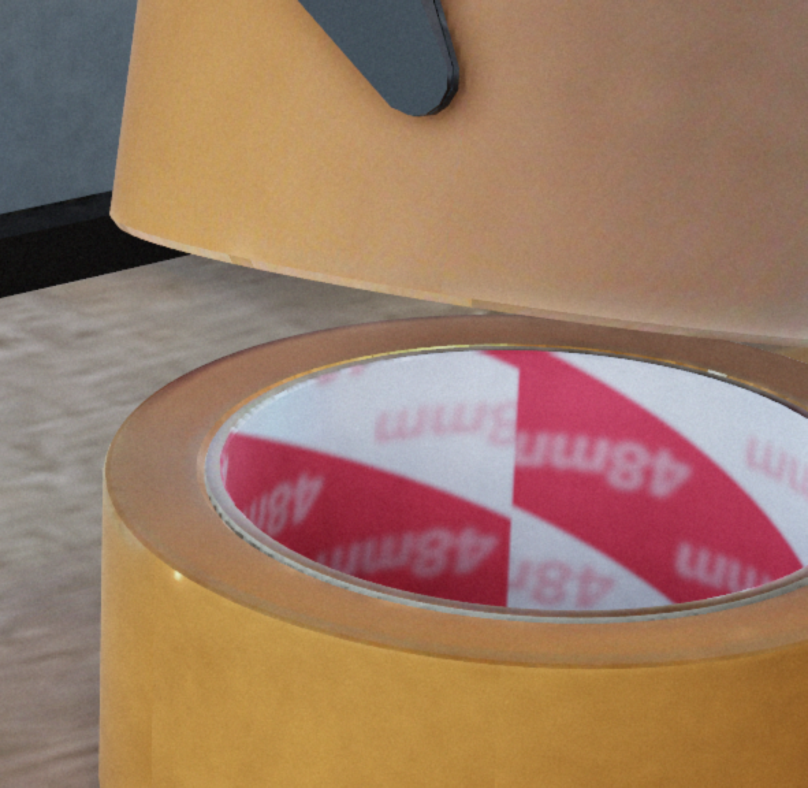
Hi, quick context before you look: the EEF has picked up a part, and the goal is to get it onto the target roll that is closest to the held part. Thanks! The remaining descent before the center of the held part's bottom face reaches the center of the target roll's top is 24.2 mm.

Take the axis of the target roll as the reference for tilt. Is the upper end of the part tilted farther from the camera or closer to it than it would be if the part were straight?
farther

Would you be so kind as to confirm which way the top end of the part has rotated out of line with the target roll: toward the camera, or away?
Away

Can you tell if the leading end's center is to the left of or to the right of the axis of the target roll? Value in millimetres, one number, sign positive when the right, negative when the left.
0

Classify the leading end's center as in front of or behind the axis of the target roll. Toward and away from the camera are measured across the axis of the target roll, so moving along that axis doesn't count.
Behind

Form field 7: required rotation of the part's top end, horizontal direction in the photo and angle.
Left, 5°

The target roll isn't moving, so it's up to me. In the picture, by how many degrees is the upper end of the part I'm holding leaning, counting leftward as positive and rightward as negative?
-5°

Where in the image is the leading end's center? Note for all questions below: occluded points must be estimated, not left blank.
(549, 280)

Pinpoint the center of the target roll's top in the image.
(540, 471)

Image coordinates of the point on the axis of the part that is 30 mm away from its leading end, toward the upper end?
(585, 25)

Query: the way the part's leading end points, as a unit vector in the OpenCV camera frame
[-0.13, 0.98, 0.12]

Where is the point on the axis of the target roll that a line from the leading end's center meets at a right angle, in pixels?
(550, 282)

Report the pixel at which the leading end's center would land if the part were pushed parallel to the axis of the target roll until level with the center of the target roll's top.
(539, 469)

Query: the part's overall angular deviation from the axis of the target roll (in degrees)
17°
